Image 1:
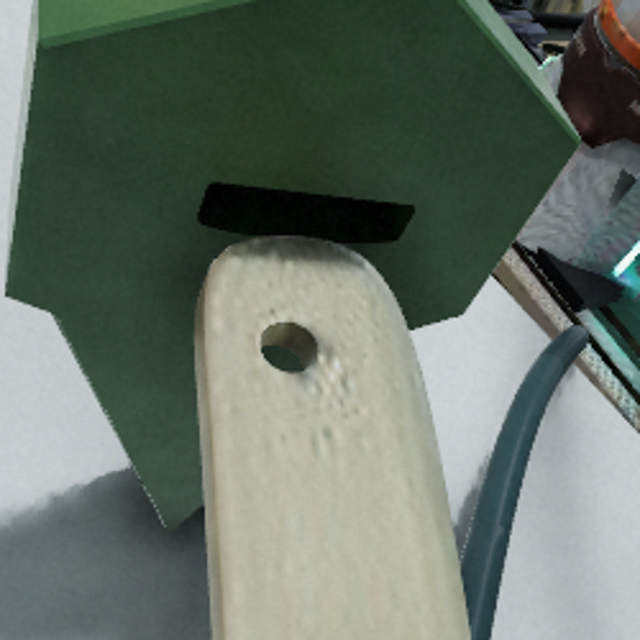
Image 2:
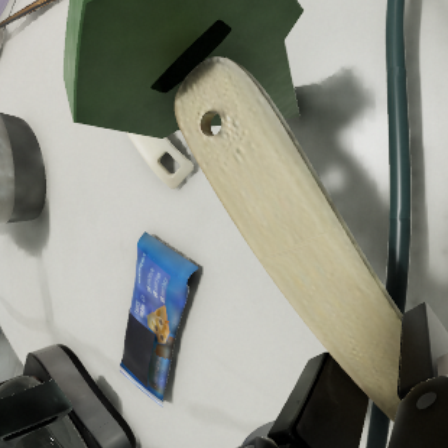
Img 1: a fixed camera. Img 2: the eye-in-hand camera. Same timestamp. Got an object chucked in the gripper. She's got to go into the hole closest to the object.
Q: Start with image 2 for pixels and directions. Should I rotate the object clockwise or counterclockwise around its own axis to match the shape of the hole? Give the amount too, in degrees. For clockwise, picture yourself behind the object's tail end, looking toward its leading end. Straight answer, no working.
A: 1° clockwise

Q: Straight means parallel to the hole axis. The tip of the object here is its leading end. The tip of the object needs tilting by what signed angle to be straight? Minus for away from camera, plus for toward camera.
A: -6°

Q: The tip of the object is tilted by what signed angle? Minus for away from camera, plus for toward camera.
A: +6°

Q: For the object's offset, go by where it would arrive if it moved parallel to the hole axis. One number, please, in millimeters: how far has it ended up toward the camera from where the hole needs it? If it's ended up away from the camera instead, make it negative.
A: -4 mm

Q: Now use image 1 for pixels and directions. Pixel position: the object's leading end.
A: (294, 246)

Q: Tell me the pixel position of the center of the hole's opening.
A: (310, 217)

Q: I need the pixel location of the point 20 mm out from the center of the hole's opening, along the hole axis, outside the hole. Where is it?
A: (340, 333)

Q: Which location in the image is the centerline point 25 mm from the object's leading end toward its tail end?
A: (316, 409)

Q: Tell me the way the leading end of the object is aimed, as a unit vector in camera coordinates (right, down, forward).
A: [-0.23, -0.81, 0.55]

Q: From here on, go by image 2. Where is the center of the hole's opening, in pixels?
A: (191, 58)

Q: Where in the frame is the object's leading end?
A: (197, 70)

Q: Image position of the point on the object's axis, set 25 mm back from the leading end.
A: (236, 136)

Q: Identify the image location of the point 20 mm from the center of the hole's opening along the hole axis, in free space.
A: (219, 108)

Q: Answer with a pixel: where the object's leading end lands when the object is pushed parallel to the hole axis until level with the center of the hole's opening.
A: (195, 66)

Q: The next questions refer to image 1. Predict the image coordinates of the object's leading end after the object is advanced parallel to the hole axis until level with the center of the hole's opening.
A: (291, 235)

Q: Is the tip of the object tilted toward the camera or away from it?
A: toward
